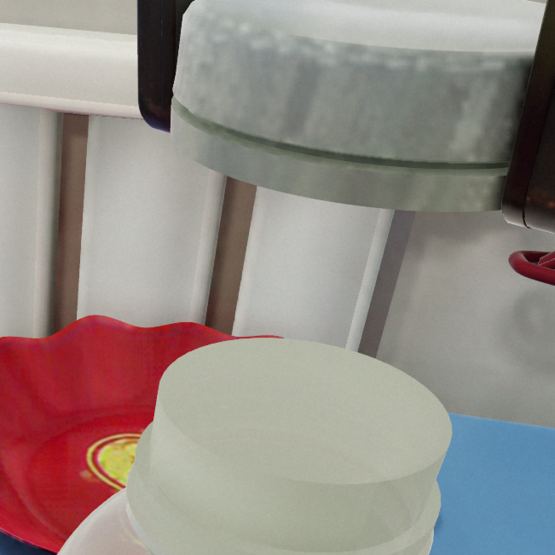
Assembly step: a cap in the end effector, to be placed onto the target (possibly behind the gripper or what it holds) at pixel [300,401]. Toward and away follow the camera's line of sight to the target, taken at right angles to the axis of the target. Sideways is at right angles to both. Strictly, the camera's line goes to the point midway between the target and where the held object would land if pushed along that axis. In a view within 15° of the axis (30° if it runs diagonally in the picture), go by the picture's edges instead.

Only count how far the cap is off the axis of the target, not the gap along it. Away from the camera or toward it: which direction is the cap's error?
Toward the camera.
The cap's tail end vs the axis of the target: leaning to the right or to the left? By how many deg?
Right, 0.3 deg
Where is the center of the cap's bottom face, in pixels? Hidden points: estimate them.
(367, 144)
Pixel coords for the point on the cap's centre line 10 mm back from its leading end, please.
(393, 34)
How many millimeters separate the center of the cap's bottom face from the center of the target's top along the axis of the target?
31.8 mm
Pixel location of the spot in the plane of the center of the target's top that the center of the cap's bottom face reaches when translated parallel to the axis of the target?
(303, 416)
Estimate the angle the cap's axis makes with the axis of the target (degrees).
0.4 deg
